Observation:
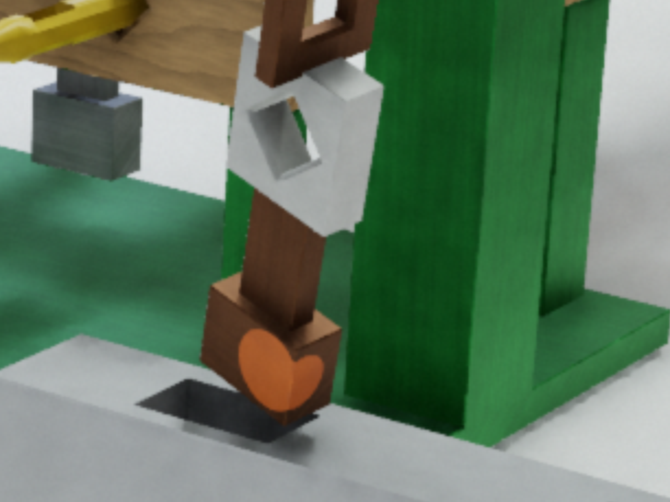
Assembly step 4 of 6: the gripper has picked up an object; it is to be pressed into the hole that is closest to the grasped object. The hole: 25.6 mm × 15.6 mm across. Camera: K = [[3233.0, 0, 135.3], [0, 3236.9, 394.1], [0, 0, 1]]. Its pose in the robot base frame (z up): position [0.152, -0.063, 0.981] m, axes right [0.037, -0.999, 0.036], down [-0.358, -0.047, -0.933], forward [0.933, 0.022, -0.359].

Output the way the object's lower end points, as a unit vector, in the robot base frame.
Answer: [0.29, 0.07, -0.95]

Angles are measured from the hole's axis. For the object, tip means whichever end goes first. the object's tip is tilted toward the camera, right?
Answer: no

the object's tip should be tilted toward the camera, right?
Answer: yes

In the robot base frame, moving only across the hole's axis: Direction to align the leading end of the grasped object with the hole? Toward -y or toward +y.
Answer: +y

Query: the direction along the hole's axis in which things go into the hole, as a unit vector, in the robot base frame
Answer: [0.00, 0.00, -1.00]

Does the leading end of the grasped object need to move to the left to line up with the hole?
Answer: Yes

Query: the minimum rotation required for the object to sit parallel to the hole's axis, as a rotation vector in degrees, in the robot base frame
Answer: [-4, 17, 0]

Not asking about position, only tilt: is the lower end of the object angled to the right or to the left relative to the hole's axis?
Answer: Left

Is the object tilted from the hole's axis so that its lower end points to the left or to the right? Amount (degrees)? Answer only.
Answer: Left, 4°

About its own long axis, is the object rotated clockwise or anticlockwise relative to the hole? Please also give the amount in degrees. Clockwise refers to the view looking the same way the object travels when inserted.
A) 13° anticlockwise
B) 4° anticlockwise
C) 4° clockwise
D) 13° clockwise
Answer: D

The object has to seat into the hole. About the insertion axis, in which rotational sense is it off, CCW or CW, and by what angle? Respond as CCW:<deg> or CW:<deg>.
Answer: CW:13

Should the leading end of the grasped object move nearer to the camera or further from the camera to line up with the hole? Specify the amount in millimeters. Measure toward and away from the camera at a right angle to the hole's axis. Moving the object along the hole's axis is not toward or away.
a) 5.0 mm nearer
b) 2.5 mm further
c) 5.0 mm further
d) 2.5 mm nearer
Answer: c

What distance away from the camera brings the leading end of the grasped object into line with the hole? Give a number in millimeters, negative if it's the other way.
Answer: +5.0

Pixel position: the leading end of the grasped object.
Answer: [264, 383]

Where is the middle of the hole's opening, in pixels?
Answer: [227, 410]

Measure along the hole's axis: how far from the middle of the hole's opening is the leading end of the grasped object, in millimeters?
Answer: 6.8 mm

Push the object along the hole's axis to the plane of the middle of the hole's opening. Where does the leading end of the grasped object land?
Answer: [261, 423]

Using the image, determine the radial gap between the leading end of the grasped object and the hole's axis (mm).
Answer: 7.5 mm
